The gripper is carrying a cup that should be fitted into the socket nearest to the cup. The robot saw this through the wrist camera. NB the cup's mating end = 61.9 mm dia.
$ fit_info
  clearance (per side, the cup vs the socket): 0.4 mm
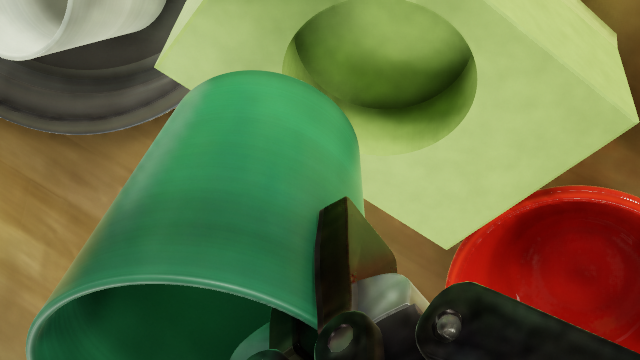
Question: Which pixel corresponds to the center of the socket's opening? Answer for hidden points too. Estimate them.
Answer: x=378, y=83
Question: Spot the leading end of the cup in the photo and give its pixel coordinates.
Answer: x=265, y=146
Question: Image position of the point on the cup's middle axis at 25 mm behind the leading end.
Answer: x=250, y=204
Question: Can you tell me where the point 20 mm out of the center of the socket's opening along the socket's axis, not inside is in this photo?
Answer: x=373, y=123
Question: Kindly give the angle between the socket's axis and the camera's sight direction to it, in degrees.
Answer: 37
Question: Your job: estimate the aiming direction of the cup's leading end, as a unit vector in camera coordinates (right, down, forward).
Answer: [0.11, -0.67, 0.73]
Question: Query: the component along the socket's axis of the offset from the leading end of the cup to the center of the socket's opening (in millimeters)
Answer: 32
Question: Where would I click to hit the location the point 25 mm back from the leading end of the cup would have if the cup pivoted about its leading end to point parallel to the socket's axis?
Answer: x=249, y=207
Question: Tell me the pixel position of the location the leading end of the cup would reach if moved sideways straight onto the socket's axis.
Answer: x=370, y=150
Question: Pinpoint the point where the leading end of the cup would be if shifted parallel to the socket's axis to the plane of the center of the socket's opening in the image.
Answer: x=282, y=81
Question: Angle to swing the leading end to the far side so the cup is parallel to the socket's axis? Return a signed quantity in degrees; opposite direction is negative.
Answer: -2
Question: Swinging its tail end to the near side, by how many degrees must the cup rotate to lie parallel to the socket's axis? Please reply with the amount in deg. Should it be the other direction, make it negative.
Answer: -2
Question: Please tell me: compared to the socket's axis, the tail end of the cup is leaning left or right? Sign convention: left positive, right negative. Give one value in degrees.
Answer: 0
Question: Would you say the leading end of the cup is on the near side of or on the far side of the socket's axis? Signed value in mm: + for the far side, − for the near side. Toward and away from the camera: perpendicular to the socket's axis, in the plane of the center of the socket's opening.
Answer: 6
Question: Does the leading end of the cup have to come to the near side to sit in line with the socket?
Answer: Yes
